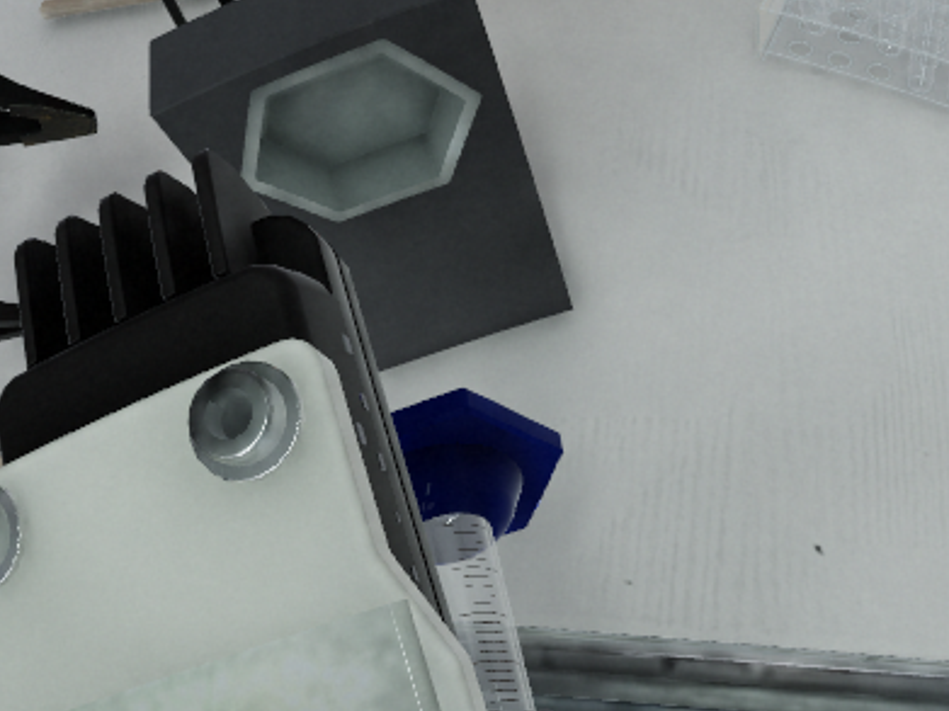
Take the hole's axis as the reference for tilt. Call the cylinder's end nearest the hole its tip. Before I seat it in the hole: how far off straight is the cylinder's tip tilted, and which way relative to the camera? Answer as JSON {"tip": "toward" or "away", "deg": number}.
{"tip": "away", "deg": 11}
